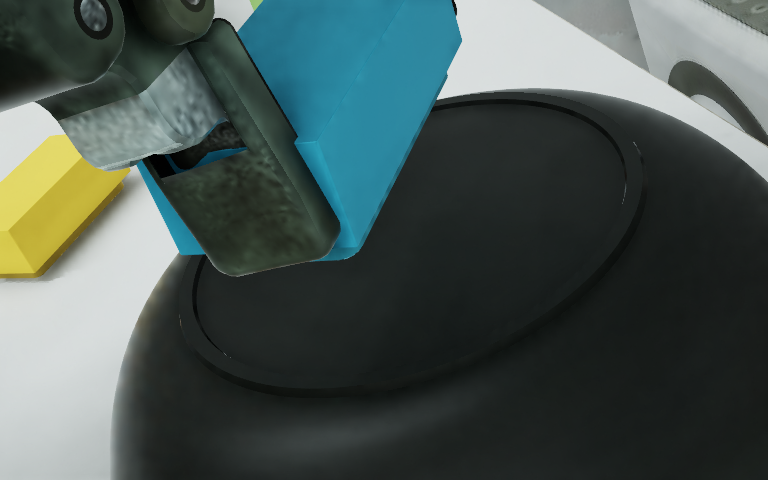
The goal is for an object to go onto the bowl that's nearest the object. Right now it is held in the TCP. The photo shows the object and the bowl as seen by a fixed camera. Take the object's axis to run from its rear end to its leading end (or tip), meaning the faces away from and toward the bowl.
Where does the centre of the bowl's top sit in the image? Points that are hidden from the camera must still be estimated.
(402, 222)
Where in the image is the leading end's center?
(341, 161)
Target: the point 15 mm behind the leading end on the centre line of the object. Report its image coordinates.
(314, 89)
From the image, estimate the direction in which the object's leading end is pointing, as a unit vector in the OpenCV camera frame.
[0.29, 0.79, 0.55]
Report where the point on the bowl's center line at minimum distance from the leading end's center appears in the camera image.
(365, 126)
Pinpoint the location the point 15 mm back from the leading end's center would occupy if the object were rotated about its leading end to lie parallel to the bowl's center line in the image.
(312, 89)
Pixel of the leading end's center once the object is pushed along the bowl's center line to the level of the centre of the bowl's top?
(381, 258)
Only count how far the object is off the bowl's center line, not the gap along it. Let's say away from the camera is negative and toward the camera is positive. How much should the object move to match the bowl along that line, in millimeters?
-9.4 mm
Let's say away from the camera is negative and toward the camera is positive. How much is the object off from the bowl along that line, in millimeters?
+9.4 mm
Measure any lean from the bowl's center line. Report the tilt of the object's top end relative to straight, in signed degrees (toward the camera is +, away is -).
+1.6°
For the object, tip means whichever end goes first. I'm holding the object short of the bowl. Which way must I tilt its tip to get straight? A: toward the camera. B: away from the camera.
A
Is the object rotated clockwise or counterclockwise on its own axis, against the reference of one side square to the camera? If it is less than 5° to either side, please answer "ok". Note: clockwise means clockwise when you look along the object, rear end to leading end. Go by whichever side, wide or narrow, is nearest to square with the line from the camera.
Clockwise
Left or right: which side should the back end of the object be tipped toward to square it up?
Left
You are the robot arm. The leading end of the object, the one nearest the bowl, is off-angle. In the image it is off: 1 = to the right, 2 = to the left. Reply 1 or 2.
2
